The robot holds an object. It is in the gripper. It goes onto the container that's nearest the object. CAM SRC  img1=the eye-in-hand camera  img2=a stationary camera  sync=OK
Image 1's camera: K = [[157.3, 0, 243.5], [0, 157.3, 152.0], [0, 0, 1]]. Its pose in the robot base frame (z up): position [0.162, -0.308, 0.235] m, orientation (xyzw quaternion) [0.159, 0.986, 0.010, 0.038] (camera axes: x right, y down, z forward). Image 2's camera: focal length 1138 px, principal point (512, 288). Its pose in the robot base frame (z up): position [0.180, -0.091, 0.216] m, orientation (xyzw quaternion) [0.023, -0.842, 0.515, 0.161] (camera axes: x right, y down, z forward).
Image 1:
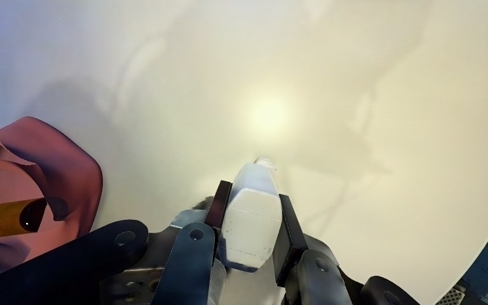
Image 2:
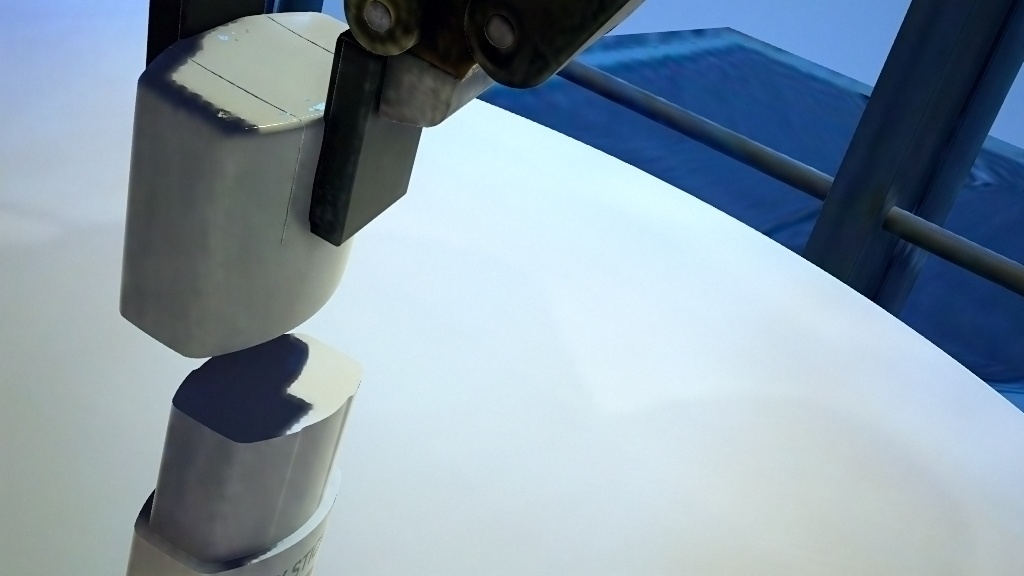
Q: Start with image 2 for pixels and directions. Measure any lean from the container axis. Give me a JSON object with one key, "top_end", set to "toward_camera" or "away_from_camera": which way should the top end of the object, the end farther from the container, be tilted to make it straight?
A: {"top_end": "away_from_camera"}

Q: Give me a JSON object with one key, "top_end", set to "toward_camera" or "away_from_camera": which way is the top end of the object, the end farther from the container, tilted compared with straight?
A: {"top_end": "toward_camera"}

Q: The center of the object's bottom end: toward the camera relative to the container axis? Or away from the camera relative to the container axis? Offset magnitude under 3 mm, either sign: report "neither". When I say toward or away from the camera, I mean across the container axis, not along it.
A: Away
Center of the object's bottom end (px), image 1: (250, 192)
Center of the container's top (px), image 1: (263, 190)
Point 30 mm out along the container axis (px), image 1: (266, 203)
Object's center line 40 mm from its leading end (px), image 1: (249, 227)
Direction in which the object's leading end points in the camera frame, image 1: [0.05, -0.21, 0.98]
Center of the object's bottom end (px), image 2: (241, 280)
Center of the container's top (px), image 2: (275, 382)
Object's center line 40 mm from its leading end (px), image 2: (276, 88)
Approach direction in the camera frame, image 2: [-0.29, 0.86, 0.42]
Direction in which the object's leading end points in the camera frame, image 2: [-0.28, 0.77, 0.57]
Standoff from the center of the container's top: 15.9 mm
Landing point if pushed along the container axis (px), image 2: (224, 354)
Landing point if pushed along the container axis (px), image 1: (250, 186)

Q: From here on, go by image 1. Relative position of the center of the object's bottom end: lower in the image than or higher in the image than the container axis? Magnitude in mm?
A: Higher, 3.1 mm

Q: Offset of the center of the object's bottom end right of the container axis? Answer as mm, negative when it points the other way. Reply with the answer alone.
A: -11.3

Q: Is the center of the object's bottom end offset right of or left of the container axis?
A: Left
